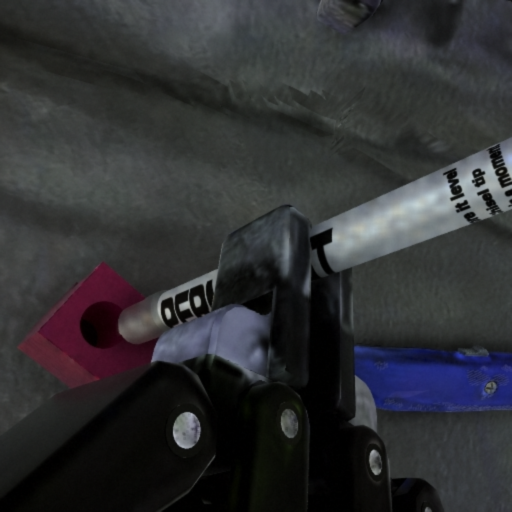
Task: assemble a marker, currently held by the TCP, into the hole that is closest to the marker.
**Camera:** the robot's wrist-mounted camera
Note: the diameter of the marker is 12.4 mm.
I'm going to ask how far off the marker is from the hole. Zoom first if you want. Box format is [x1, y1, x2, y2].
[40, 230, 220, 410]
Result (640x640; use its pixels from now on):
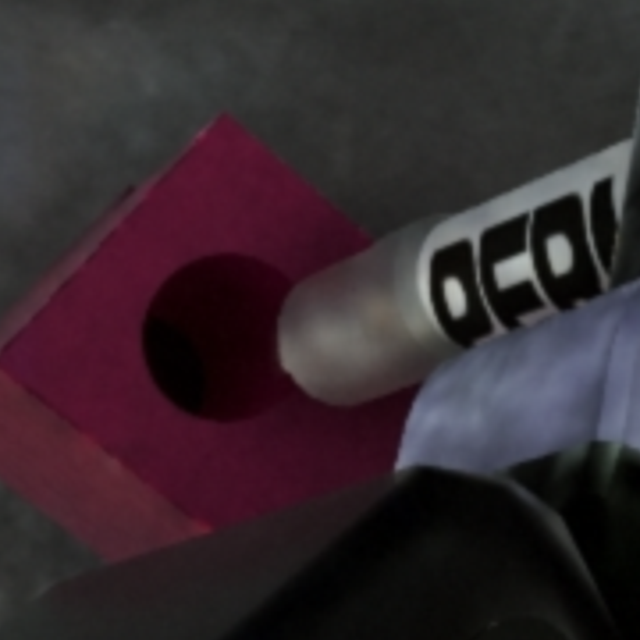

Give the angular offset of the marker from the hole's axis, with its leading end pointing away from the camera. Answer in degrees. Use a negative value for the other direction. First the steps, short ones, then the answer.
If it were straight, the marker would be seen about 18° from end-on
It's seen about 35° from end-on
Its tail end leans 35 - 18 = 17° farther from the camera, so its leading end points closer to the camera
Final answer: -17

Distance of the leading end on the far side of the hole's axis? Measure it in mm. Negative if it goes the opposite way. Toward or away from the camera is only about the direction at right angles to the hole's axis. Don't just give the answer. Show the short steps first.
Leading end at (287, 358), hole at (229, 336)
Gap along the axis ≈ 0.0 mm
Pushed straight in, it lands at (287, 358)
Its miss has a component of 44.0 px farther from the camera
Scale that way ≈ 11.71 px/mm
Offset = 44.0 / 11.71 = 3.8 mm
Final answer: +3.8

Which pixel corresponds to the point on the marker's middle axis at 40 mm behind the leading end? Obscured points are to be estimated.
(597, 233)

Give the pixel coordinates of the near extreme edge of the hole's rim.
(149, 372)

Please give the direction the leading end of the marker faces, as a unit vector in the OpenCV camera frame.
[-0.73, 0.32, 0.60]

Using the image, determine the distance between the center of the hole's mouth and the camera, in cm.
15.1 cm

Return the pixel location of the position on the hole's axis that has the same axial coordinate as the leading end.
(229, 336)

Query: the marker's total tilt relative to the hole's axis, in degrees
16 degrees
